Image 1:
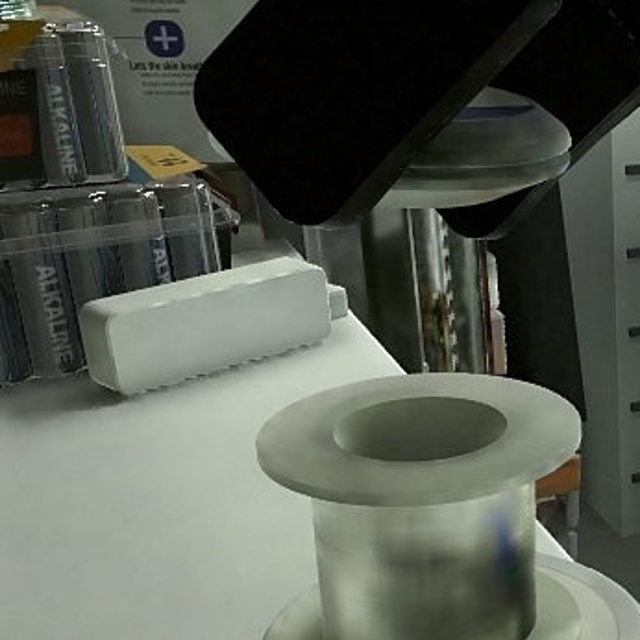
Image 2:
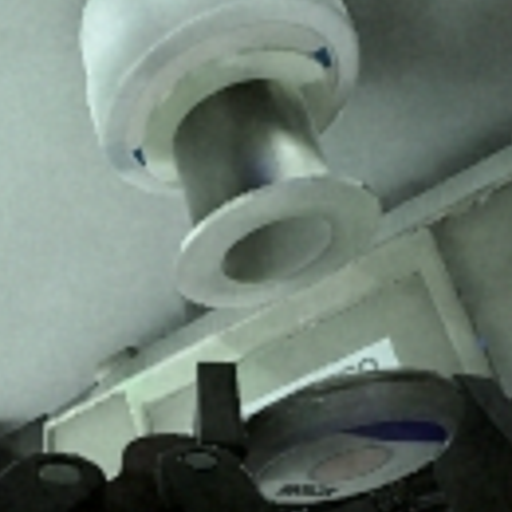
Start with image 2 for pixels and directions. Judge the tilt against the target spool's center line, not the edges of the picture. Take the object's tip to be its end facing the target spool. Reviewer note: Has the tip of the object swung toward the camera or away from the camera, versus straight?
The tip has swung 6° away from the camera.
